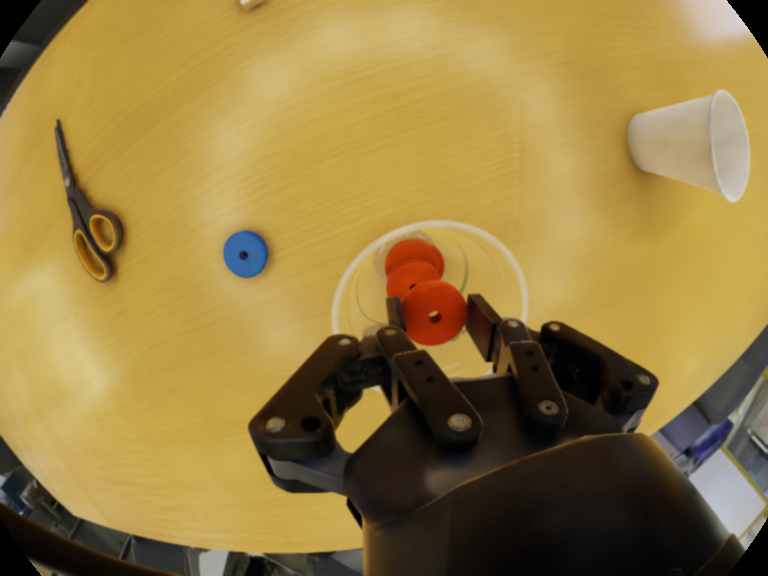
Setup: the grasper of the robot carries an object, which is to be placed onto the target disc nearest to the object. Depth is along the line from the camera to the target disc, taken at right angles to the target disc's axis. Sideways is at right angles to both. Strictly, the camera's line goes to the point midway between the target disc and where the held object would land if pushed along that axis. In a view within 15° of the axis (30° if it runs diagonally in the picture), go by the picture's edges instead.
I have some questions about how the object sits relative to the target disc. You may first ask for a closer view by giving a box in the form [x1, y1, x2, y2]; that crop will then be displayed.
[360, 190, 510, 340]
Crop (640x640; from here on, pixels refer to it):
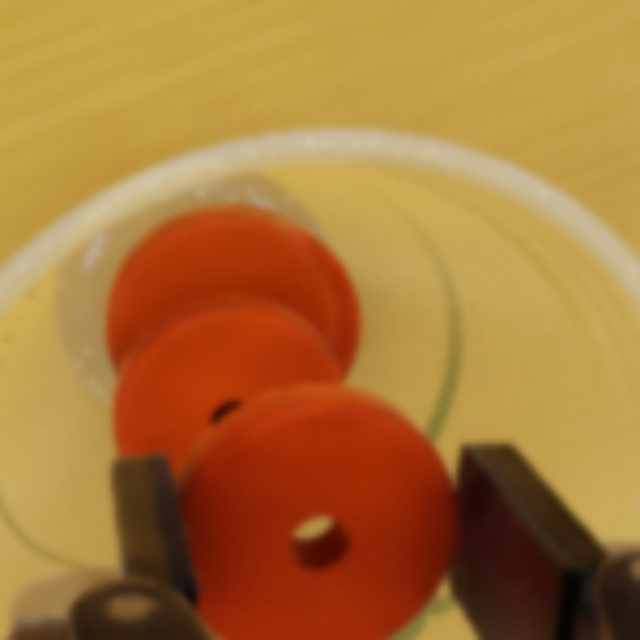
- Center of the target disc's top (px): (233, 423)
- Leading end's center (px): (306, 513)
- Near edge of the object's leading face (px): (255, 393)
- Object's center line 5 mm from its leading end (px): (313, 529)
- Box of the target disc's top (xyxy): [117, 309, 348, 531]
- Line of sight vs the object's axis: 28 deg
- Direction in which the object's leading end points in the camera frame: [-0.05, -0.36, 0.93]
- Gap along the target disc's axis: 34.9 mm
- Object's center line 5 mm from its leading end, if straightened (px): (314, 529)
